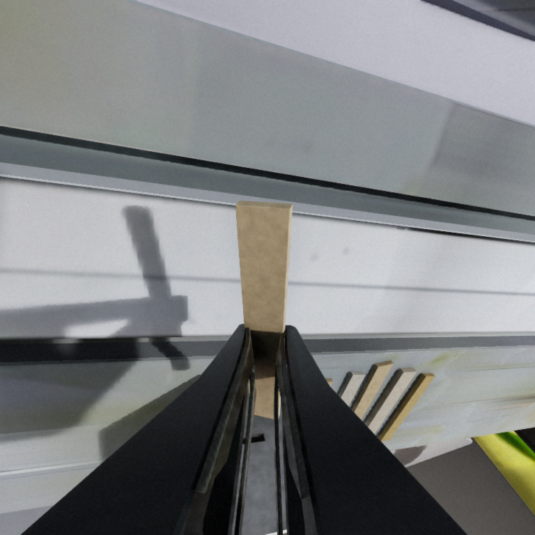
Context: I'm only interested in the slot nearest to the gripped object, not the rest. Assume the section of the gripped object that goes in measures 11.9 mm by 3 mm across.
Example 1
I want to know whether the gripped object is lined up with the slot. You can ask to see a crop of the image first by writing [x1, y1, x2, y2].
[190, 330, 380, 520]
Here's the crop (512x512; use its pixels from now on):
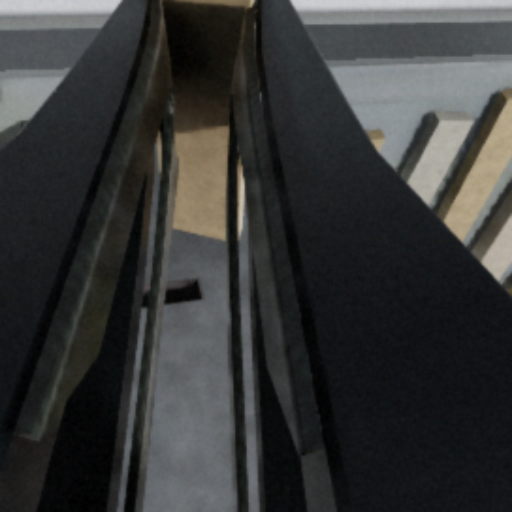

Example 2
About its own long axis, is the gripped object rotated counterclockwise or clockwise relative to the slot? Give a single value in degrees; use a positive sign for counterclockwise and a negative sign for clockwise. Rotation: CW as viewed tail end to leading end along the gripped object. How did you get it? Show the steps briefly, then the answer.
Across its leading end, its midline runs from (165, 217) to (240, 237)
Matched to the slot, that would run from (164, 236) to (240, 218)
So it's rolled about 30° clockwise
Answer: -30

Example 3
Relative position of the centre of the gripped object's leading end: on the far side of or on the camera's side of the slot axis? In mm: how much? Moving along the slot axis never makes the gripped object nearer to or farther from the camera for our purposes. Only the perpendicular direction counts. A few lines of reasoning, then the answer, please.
Leading end at (202, 227), slot at (165, 293)
Gap along the axis ≈ 29.0 mm
Pushed straight in, it lands at (166, 332)
Its miss has a component of 35.1 px towards the camera
Scale that way ≈ 5.84 px/mm
Offset = 35.1 / 5.84 = 6.0 mm
Answer: Camera's side, 6.0 mm

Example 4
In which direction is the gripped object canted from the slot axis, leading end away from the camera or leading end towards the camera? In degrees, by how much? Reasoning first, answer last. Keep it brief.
Leading end at (202, 227)
30 mm back along its center line: (200, 100)
If it were straight, that would be at (249, 89)
The difference has a component of 24.0 px towards the camera
At about 5.86 px/mm, that's 24.0 / 5.86 = 4.1 mm
Its tail end leans asin(4.1 / 30) = 8° that way, so its leading end points away from the camera
Answer: Away, 8°

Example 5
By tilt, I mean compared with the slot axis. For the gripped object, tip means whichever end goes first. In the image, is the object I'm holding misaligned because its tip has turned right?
Yes

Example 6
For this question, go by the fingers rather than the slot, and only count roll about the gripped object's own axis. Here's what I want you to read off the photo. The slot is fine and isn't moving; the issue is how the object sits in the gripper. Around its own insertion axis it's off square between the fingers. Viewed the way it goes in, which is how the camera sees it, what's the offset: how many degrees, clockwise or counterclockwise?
14 degrees clockwise

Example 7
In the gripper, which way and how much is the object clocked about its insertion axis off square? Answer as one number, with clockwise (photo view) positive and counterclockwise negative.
14°
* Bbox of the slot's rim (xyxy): [127, 278, 202, 309]
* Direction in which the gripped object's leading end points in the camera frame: [0.01, 0.81, 0.58]
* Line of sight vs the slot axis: 31°
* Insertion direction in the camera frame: [-0.21, 0.84, 0.50]
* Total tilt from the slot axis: 13°
